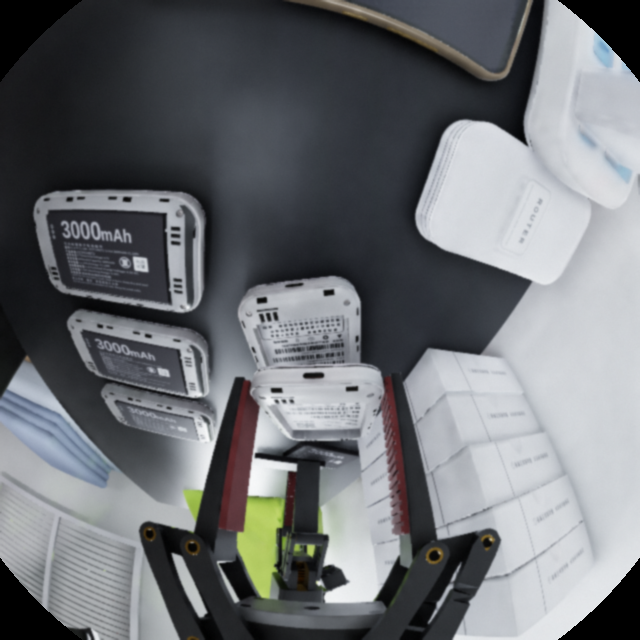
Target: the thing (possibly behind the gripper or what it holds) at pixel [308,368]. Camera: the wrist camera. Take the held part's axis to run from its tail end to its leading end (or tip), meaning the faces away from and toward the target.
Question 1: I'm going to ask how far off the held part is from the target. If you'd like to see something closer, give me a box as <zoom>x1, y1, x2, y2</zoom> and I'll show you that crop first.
<zoom>190, 190, 460, 460</zoom>
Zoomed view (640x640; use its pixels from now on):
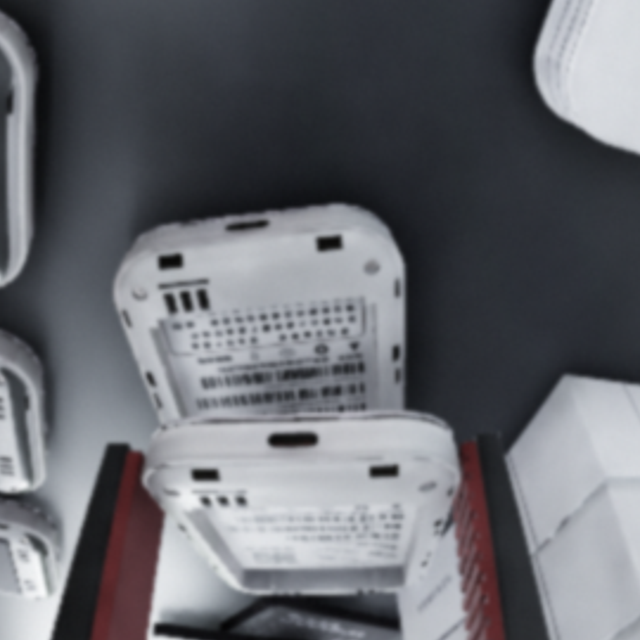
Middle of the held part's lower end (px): (314, 502)
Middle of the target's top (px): (281, 422)
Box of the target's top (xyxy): [111, 239, 393, 533]
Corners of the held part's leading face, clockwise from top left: (142, 409), (452, 400), (414, 551), (236, 555)
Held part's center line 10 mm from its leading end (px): (314, 539)
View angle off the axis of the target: 50 degrees
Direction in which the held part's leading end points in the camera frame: [0.00, -0.80, 0.60]
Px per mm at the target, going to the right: 4.0
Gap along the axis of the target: 13.6 mm
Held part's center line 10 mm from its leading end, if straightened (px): (316, 535)
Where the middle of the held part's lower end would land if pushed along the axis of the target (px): (311, 460)

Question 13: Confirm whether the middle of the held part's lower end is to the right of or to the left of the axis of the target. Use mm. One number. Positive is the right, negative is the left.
7.2

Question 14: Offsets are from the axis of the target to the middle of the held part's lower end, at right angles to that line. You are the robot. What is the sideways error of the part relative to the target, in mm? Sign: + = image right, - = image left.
+7.2 mm

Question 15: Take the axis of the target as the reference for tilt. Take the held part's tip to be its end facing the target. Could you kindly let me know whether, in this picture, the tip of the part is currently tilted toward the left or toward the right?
The tip is tilted toward the right.

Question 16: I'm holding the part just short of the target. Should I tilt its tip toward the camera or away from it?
Away from the camera.

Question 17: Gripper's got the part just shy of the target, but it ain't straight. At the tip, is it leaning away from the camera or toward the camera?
Toward

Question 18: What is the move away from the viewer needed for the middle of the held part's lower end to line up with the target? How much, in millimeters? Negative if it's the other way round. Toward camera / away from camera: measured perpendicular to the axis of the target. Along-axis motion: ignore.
-16.8

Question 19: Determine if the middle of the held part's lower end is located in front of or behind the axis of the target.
Behind
